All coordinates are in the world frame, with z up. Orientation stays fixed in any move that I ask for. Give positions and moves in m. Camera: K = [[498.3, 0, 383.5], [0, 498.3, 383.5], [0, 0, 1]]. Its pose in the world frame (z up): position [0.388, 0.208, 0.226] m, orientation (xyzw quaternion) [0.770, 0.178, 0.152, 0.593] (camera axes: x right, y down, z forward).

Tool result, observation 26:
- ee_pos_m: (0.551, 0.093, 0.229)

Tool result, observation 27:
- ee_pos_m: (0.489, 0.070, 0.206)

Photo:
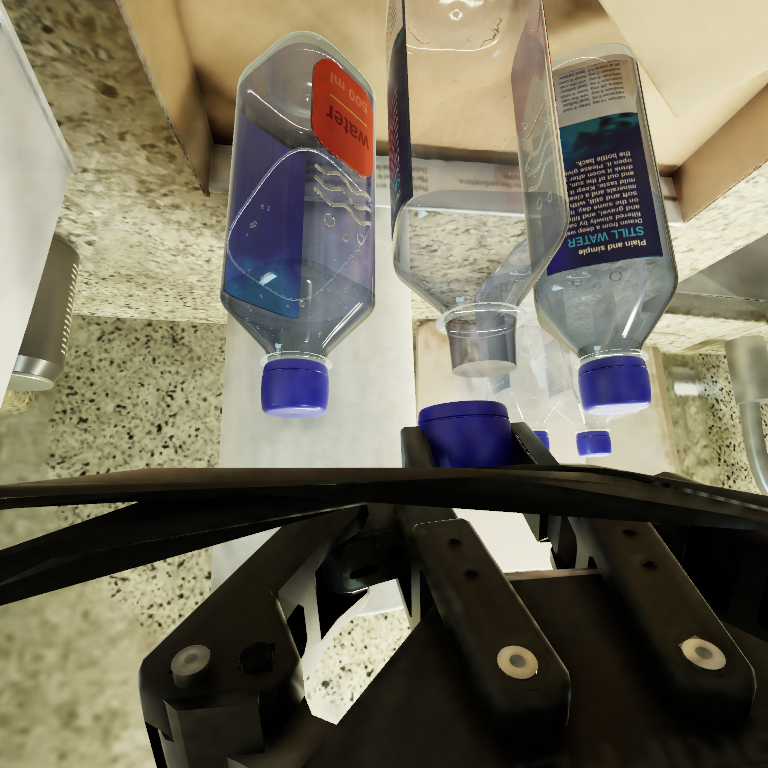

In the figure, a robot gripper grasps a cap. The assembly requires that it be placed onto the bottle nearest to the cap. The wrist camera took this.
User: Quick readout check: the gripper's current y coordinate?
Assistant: 0.070 m
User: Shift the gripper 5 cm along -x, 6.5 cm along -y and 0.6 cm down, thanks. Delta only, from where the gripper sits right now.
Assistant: (-0.050, -0.065, -0.006)
